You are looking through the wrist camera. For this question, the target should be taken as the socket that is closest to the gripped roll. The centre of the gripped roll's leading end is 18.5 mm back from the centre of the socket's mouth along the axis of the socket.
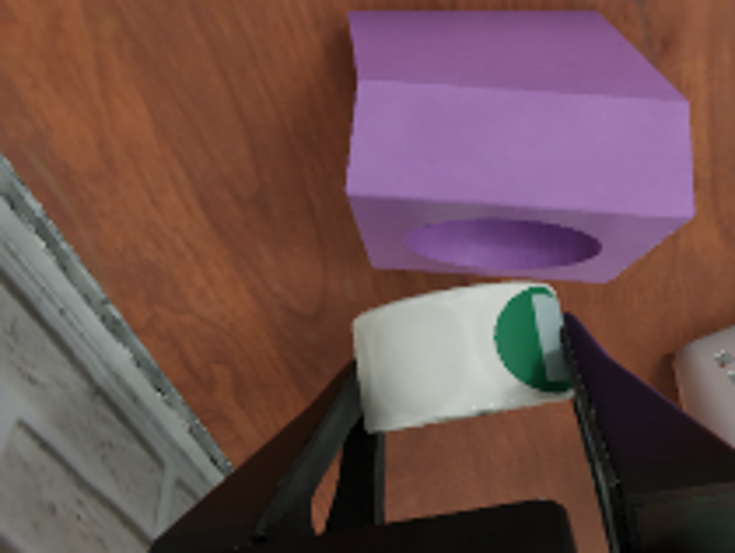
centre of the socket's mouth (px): [501, 247]
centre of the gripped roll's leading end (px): [453, 305]
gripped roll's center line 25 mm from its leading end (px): [469, 403]
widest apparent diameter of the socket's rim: 199 px
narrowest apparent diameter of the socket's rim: 50 px
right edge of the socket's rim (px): [600, 252]
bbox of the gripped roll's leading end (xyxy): [351, 280, 553, 327]
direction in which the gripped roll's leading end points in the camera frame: [-0.16, -0.94, 0.29]
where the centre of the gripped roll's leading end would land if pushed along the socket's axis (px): [457, 238]
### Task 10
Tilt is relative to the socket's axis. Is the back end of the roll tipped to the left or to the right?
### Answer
right
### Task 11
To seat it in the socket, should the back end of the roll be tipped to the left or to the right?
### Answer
left
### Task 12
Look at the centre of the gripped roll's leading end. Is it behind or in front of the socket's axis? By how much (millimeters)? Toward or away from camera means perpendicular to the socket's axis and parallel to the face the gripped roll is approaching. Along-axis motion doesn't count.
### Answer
Hard to tell from this view: probably between 11.0 mm in front and 5.0 mm behind. I'd look again from closer, or from another side.
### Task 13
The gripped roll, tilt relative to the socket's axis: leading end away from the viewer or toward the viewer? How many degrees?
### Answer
toward, 1 degree
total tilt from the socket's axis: 13 degrees
